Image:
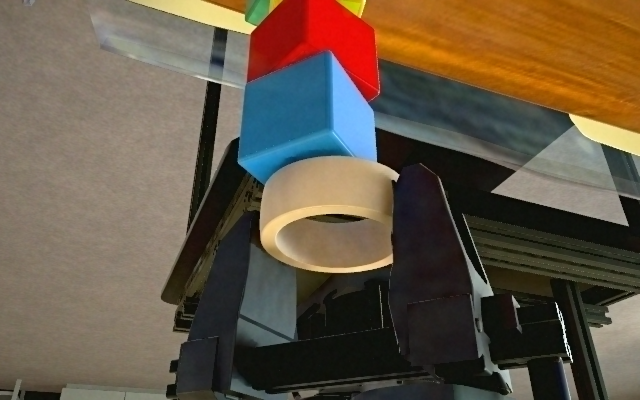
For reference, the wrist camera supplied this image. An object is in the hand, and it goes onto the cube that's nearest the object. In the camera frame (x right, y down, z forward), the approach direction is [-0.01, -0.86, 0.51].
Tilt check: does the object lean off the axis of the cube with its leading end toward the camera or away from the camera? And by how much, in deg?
0°

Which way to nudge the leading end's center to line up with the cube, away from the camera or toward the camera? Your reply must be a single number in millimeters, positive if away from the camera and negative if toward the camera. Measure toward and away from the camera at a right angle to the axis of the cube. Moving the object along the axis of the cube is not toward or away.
-5.9

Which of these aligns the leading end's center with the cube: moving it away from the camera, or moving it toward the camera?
Toward

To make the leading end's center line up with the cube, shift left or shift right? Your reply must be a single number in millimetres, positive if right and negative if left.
-7.1

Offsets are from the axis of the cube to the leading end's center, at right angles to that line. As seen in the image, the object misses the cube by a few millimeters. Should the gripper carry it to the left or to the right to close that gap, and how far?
To the left, 7.1 mm
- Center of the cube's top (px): (310, 176)
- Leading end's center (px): (336, 196)
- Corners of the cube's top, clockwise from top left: (234, 164), (331, 130), (380, 188), (294, 213)
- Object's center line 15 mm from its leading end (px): (336, 244)
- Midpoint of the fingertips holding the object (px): (335, 206)
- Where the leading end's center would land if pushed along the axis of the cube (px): (336, 188)
